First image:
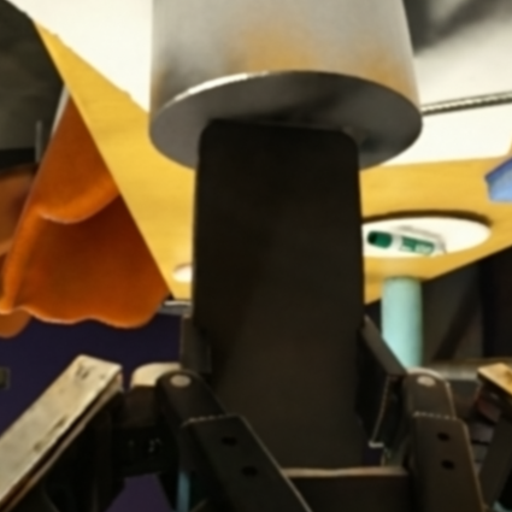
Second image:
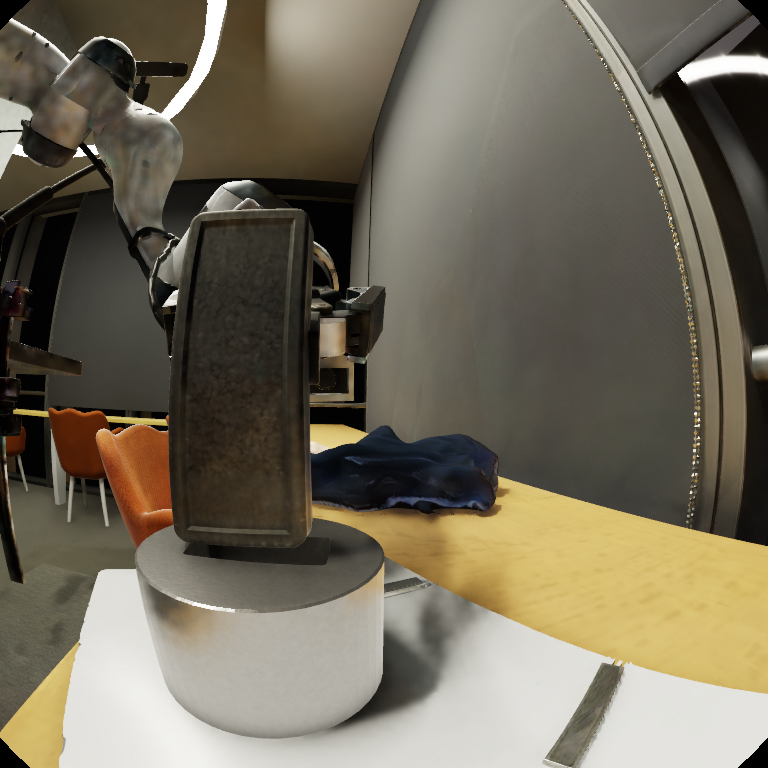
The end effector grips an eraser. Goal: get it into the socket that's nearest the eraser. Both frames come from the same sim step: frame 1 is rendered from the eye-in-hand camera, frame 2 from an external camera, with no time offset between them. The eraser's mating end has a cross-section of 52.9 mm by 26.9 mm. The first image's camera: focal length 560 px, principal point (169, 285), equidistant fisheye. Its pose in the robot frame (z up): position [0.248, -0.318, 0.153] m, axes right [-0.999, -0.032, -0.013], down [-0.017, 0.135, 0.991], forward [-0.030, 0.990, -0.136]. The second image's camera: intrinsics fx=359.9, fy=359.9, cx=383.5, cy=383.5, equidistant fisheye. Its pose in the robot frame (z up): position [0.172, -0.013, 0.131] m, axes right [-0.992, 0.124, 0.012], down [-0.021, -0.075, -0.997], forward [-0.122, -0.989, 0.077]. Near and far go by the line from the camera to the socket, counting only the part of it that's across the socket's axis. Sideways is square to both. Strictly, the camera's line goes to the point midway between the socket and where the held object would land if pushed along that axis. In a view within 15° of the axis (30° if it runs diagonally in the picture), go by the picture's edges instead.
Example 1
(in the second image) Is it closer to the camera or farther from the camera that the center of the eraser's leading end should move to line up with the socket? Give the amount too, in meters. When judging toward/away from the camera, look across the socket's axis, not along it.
closer, 0.0042 m
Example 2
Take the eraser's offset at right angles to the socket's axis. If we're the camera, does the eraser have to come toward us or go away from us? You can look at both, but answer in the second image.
toward us
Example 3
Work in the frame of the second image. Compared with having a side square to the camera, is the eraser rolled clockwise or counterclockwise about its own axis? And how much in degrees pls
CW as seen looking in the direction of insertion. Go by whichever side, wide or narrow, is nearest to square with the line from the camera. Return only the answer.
clockwise, 14 degrees
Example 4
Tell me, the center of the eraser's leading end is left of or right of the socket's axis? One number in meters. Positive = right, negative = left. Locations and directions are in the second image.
-0.0045
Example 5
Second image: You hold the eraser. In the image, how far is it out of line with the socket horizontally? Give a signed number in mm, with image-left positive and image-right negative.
+4.5 mm
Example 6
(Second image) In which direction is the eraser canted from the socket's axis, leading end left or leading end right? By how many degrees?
right, 1 degree
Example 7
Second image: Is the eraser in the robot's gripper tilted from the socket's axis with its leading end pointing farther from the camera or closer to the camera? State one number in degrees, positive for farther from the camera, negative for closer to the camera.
-2
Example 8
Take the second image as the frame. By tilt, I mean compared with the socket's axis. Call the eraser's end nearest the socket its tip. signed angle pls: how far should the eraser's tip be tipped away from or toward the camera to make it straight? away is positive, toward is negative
+2°
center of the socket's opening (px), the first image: (286, 139)
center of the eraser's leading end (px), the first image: (273, 140)
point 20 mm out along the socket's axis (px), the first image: (289, 194)
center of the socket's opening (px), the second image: (258, 547)
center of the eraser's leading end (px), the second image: (246, 538)
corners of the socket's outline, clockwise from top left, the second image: (178, 553), (204, 529), (330, 537), (329, 565)
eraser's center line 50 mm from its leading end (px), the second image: (241, 410)
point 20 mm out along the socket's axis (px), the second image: (256, 497)
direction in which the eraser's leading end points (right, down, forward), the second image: [0.02, 0.99, -0.11]
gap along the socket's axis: 0.0021 m
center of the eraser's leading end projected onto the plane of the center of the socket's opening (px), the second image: (246, 543)
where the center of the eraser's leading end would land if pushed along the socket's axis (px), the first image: (272, 135)
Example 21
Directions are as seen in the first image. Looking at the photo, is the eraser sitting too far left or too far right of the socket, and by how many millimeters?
Too far left, 4.6 mm
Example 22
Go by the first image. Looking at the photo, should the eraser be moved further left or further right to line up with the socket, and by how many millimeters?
Further right, 4.6 mm
